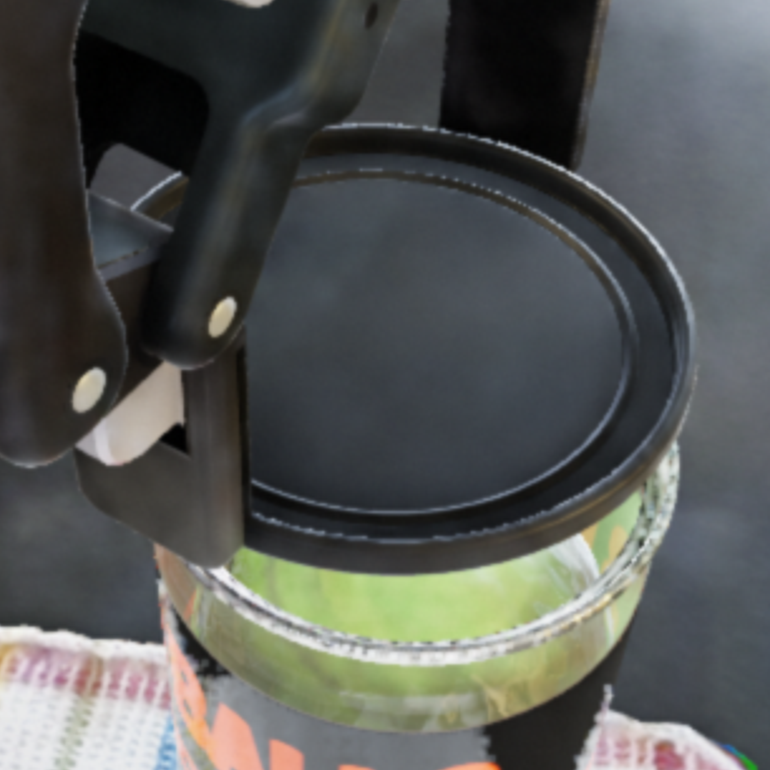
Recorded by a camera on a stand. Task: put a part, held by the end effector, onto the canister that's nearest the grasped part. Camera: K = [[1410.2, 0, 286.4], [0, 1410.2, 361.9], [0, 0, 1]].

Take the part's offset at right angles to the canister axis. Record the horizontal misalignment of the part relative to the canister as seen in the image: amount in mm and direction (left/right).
4 mm left
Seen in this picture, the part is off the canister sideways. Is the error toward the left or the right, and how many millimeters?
Toward the left, 4 mm
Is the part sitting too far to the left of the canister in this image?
Yes
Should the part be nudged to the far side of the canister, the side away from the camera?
No
